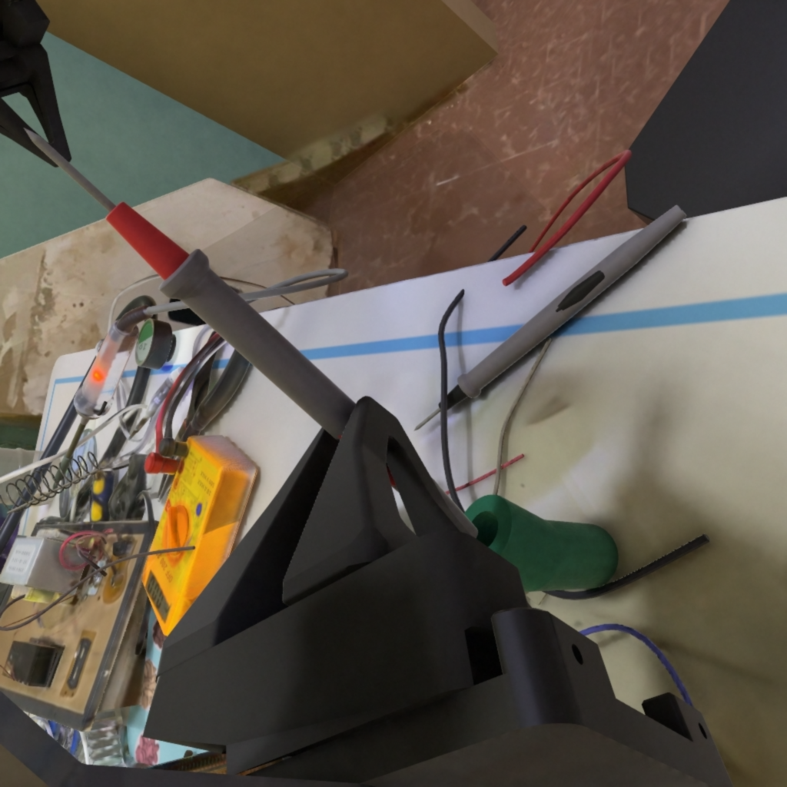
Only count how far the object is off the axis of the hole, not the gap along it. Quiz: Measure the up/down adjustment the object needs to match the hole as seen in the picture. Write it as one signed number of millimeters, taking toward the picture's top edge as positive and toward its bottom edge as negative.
+3 mm
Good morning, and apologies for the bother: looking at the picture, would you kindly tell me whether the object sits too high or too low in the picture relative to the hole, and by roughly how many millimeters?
Too low, by 3 mm
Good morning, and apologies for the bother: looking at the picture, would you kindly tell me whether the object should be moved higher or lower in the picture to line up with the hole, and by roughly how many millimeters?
Higher, by 3 mm
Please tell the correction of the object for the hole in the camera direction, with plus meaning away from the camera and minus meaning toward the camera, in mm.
+4 mm
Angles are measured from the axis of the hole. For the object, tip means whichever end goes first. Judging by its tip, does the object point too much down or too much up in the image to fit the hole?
down
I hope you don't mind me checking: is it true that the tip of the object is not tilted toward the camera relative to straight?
Yes
